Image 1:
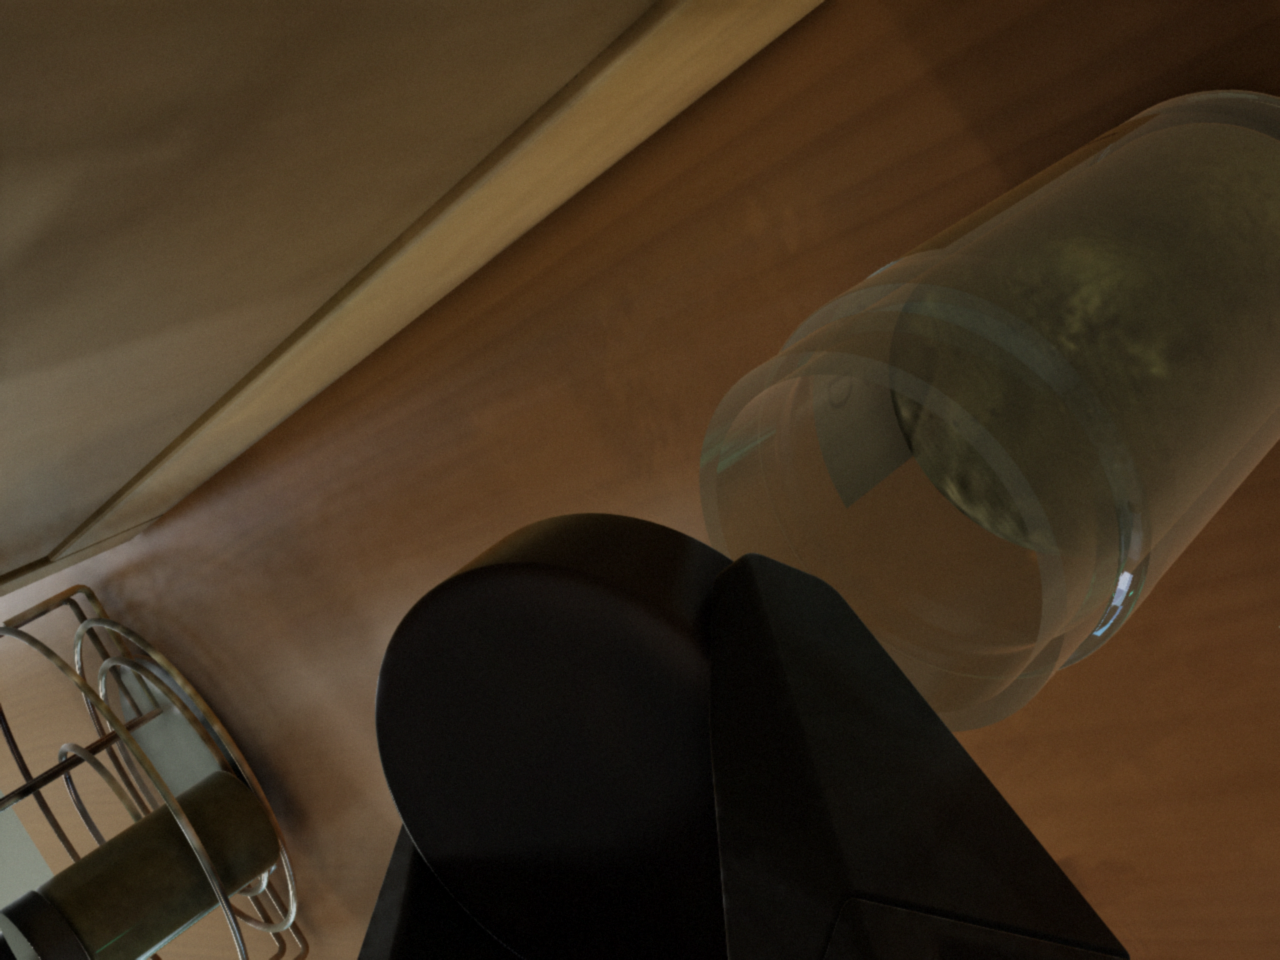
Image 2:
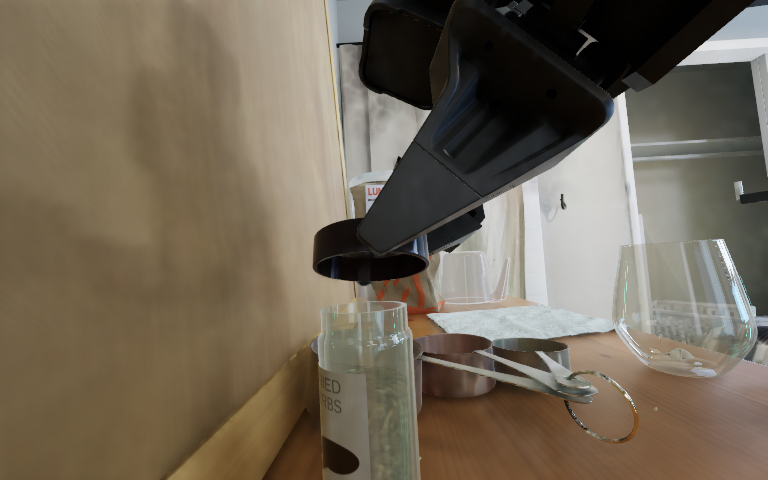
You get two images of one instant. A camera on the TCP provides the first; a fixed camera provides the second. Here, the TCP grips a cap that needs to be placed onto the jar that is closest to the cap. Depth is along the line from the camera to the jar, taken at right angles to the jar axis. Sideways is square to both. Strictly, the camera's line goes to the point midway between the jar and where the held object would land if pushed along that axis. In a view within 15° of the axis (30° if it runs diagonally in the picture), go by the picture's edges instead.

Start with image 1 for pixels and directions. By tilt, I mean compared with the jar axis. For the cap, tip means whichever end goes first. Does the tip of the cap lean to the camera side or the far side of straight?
It leans to the far side, by 15°.

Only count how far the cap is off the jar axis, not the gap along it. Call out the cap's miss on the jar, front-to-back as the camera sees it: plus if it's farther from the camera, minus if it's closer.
+21.3 mm

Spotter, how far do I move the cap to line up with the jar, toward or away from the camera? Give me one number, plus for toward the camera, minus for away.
+21.3 mm
